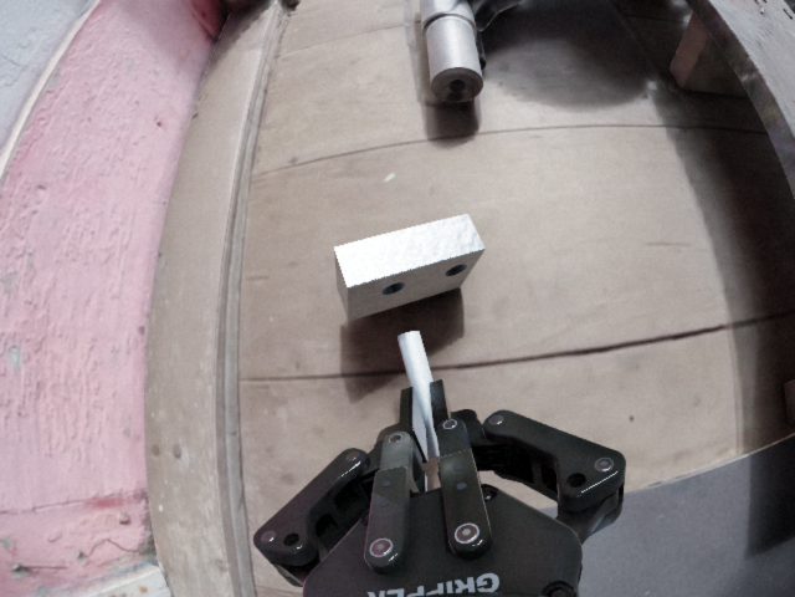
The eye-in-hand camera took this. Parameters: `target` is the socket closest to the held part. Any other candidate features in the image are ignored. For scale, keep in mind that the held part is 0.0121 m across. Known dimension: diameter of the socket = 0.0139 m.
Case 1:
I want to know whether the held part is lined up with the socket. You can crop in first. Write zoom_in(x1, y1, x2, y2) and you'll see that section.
zoom_in(320, 260, 480, 420)
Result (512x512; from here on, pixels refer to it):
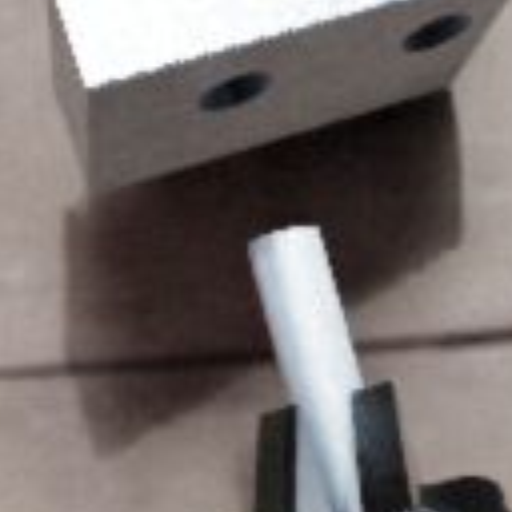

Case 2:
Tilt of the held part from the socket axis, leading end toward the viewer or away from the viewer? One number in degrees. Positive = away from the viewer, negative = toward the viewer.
-1.9

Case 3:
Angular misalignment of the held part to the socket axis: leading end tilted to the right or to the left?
Right

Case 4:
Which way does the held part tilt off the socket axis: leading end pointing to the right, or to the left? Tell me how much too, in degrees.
5.7° right
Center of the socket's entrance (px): (235, 91)
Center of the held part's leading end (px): (282, 236)
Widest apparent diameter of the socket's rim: 82 px
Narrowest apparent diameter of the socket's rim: 27 px
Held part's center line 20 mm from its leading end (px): (314, 351)
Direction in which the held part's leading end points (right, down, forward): [-0.25, -0.93, 0.28]
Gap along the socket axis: 27 mm
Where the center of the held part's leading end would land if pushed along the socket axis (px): (227, 95)
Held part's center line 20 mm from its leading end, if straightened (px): (325, 347)
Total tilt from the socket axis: 6.0°
